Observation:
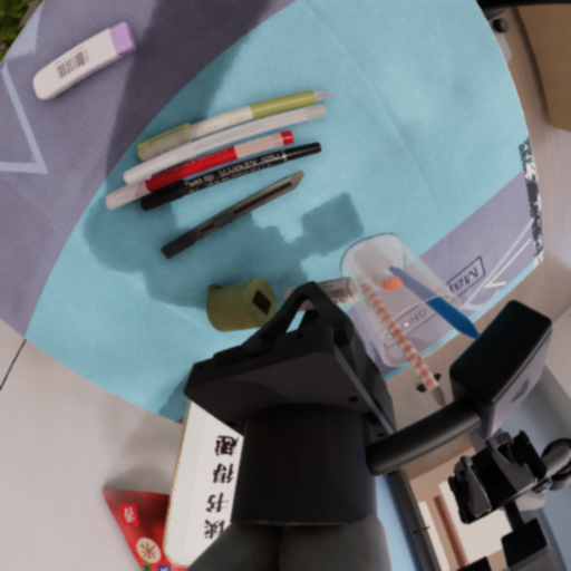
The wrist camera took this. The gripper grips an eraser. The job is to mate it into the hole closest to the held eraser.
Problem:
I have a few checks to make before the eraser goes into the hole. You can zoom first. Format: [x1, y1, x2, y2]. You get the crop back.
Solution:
[220, 220, 380, 380]
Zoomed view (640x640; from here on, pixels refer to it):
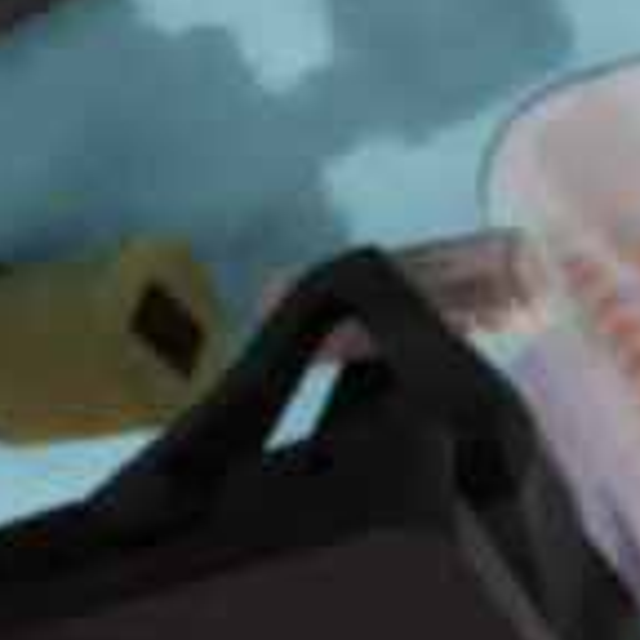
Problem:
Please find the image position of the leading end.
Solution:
[278, 323]
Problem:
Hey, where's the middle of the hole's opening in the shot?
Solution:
[169, 330]
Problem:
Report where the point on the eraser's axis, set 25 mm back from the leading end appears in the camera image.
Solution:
[397, 302]
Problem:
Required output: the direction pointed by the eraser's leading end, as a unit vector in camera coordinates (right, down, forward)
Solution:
[-0.81, 0.17, 0.57]
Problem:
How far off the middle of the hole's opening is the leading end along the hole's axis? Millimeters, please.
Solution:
27 mm
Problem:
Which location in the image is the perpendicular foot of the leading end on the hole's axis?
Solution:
[278, 307]
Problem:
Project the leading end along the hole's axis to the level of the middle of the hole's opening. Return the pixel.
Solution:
[168, 345]
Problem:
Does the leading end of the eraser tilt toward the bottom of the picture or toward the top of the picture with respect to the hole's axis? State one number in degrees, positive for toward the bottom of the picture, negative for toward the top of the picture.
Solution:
-1
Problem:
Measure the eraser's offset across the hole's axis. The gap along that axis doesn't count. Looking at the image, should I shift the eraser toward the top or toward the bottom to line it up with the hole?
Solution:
Shift it toward the top of the image.
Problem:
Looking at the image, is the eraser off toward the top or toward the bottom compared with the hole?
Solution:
It's off toward the bottom of the image.
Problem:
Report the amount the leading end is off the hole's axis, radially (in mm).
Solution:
3 mm
